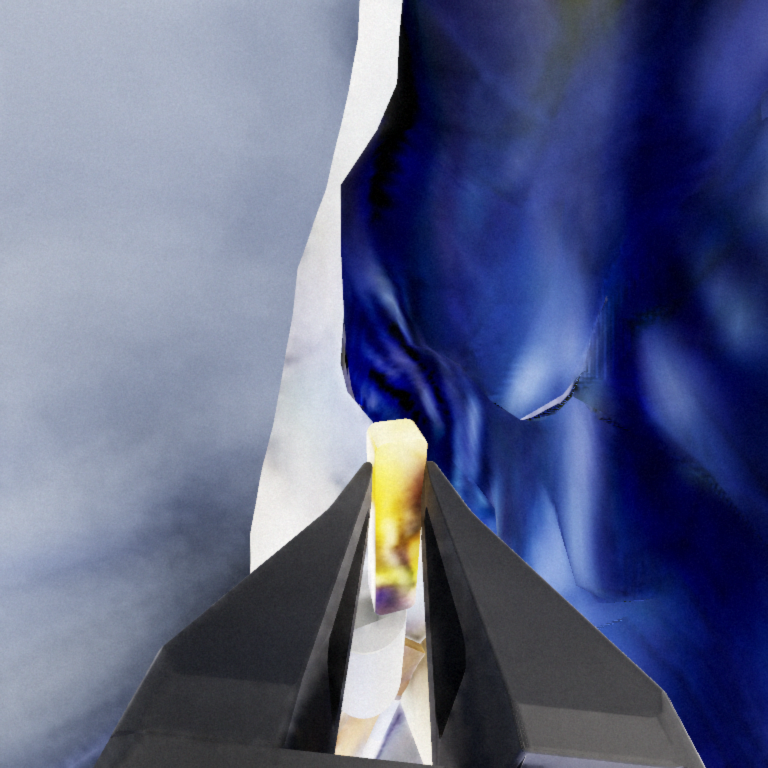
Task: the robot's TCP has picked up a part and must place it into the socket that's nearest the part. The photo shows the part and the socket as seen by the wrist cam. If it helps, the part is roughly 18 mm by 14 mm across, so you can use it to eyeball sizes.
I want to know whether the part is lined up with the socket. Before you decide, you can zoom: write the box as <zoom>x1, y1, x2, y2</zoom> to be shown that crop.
<zoom>240, 458, 550, 768</zoom>
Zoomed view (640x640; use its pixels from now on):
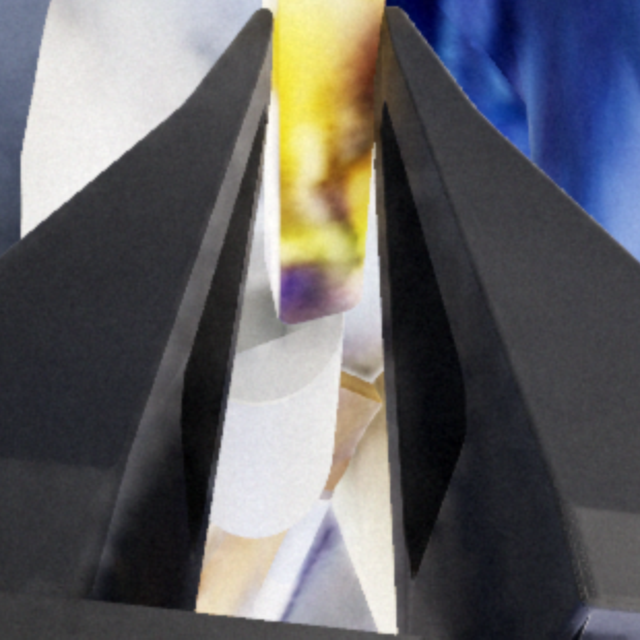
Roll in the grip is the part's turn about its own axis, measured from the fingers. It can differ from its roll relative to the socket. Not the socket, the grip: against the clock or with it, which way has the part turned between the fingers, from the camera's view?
against
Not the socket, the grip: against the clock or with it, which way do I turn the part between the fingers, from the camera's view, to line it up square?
with
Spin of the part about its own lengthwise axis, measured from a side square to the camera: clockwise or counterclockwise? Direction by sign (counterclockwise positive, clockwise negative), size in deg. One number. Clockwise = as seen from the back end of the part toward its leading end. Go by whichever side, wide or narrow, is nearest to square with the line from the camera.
+17
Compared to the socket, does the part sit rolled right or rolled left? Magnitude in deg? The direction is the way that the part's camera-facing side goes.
7° left
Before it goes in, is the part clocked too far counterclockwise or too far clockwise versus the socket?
clockwise
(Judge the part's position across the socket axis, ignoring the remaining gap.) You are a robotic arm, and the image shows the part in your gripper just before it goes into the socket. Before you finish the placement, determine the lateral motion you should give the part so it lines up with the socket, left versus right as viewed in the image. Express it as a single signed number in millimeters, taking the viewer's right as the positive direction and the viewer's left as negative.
-11 mm
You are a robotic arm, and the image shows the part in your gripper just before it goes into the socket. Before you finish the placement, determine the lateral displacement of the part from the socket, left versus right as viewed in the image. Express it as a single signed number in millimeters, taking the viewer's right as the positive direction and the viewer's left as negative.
+11 mm
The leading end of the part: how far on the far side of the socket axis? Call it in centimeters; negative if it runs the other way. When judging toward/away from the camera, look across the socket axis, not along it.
-0.7
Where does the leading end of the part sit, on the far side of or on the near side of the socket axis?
Near side
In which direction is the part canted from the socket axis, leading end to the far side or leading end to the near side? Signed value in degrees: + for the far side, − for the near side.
+1
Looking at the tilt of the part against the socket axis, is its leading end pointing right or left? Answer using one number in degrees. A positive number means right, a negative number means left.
+1
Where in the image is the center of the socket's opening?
(260, 307)
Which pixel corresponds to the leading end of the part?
(312, 287)
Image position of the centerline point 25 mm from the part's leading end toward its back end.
(314, 204)
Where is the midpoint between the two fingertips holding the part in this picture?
(325, 37)
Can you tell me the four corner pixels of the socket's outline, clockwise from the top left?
(210, 289), (288, 262), (312, 325), (227, 357)
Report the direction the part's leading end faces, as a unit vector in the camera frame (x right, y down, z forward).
[-0.01, 0.92, 0.40]
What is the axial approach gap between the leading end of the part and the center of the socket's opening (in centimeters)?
1.8
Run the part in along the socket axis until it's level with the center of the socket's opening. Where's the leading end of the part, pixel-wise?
(309, 342)
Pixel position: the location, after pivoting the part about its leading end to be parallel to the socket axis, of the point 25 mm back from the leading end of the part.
(317, 202)
